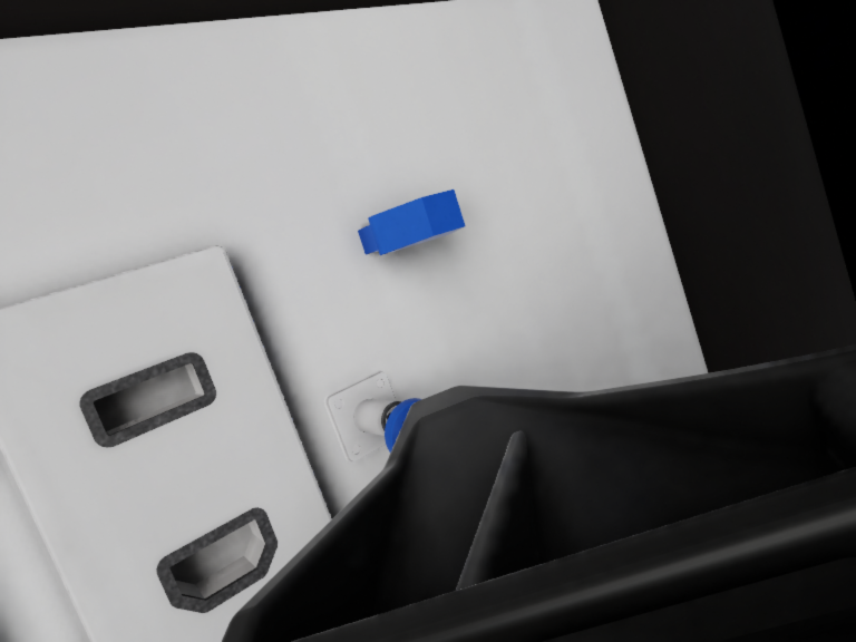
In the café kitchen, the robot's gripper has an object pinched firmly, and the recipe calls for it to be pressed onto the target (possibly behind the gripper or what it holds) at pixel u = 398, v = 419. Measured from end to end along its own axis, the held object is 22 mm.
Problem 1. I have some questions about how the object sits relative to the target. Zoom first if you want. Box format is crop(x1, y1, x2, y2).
crop(340, 390, 460, 510)
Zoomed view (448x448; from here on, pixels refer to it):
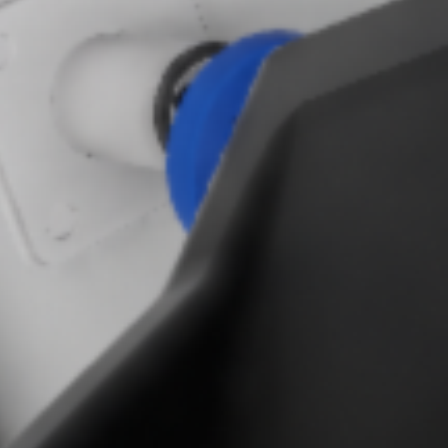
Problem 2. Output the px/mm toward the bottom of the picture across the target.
16.3
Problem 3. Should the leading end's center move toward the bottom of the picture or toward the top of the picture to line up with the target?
up
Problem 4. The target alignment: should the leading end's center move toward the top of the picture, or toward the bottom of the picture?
up
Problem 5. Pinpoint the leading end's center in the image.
[266, 147]
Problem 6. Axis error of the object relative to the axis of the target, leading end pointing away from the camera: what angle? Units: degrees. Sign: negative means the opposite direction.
-2.6
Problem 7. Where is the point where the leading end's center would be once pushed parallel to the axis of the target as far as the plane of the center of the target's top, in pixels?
[232, 142]
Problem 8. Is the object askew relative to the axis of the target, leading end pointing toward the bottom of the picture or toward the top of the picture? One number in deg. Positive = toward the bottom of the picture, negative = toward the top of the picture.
-6.2
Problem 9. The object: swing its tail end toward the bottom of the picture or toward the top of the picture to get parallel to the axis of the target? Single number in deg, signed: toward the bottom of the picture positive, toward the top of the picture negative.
-6.2
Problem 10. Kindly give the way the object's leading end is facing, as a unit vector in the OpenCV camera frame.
[-0.55, -0.04, 0.83]
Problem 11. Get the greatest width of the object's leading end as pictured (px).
244
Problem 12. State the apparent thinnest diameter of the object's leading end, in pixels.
198
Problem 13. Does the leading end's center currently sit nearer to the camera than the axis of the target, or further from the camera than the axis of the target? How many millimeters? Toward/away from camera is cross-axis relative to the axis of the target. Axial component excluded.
1.4 mm further
